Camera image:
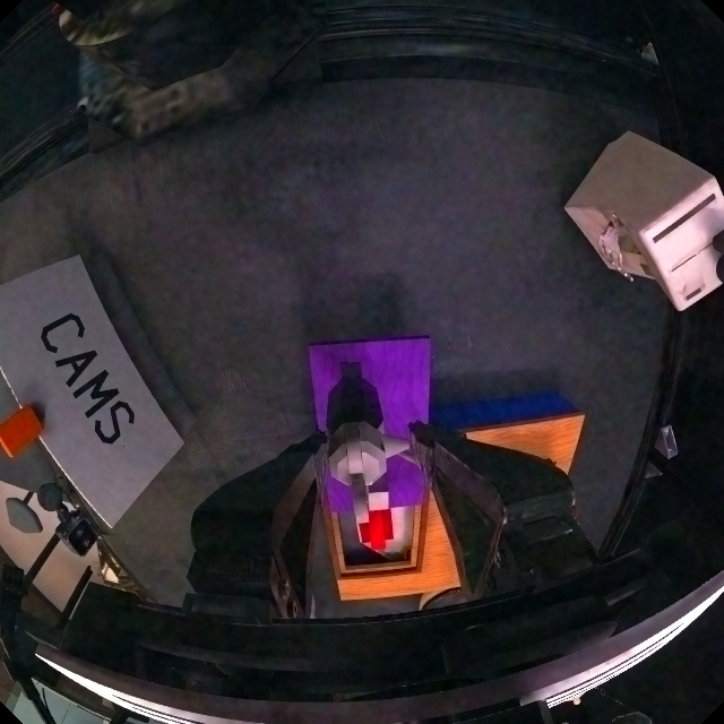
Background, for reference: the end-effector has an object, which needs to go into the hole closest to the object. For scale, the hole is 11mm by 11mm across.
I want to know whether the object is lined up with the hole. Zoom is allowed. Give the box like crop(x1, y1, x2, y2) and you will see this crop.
crop(280, 320, 400, 440)
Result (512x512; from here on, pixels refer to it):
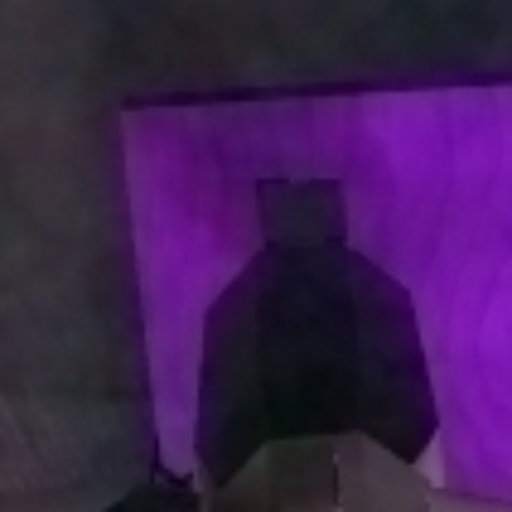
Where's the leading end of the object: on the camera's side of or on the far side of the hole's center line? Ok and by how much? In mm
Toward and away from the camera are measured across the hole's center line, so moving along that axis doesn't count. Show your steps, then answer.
Leading end at [306, 264], hole at [304, 218]
Gap along the axis ≈ 1.7 mm
Pushed straight in, it lands at [306, 259]
Its miss has a component of 40.4 px away from the camera
Scale that way ≈ 6.44 px/mm
Offset = 40.4 / 6.44 = 6.3 mm
=> far side, 6.3 mm
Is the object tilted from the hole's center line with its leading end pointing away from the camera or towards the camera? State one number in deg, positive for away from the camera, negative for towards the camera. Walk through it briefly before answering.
If it were straight, the object would be seen about 24° from end-on
It's seen about 23° from end-on
Its back end leans 24 - 23 = 1° towards the camera, so its leading end points away from the camera
=> 1
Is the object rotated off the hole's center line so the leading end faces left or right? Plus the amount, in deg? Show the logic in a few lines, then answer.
Leading end at [306, 264]
50 mm back along its center line: [318, 440]
If it were straight, that would be at [320, 446]
The difference has a component of 1.0 px left
At about 8.97 px/mm, that's 1.0 / 8.97 = 0.1 mm
Its back end leans asin(0.1 / 50) = 0° that way
=> 0°
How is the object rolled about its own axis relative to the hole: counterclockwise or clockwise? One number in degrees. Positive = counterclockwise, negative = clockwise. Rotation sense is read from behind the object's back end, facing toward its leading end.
2
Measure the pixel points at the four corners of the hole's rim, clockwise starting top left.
[260, 183], [343, 177], [347, 253], [266, 259]
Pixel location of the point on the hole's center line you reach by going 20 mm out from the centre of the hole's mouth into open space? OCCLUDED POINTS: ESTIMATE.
[308, 277]
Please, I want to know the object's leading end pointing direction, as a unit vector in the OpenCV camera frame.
[-0.05, -0.34, 0.94]
